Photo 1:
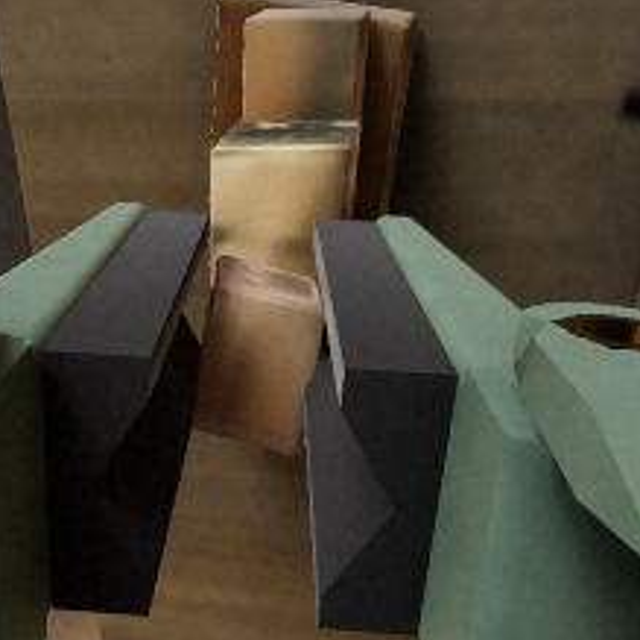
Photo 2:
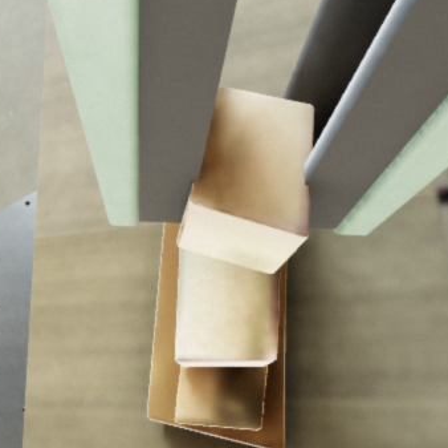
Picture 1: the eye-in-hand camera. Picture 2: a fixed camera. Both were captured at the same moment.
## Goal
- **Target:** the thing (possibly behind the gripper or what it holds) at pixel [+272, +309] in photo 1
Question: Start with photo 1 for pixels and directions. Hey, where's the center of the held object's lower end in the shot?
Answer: [259, 337]
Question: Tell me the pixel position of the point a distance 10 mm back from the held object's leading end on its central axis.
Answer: [257, 367]
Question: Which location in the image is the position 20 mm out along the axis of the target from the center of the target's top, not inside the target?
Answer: [240, 380]
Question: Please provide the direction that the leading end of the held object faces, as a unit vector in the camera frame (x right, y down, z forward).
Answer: [0.07, -0.40, 0.92]
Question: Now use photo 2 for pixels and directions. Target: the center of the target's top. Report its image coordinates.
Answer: [232, 230]
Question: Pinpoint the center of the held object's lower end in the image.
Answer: [233, 208]
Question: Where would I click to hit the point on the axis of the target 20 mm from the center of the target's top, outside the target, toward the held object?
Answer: [237, 169]
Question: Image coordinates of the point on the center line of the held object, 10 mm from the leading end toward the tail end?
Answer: [250, 165]
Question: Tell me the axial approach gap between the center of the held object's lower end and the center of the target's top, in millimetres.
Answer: 8.7 mm
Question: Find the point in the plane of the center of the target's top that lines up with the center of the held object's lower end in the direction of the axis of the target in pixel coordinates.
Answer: [232, 230]
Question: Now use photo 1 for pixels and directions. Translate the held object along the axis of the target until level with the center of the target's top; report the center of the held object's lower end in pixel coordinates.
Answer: [271, 308]
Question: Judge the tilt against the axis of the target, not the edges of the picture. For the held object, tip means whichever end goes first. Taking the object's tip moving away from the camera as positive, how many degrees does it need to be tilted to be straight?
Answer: -10.2°
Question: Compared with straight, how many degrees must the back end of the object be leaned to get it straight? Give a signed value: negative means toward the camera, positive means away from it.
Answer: +10.2°
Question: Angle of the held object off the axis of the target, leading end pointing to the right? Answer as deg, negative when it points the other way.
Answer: -7.3
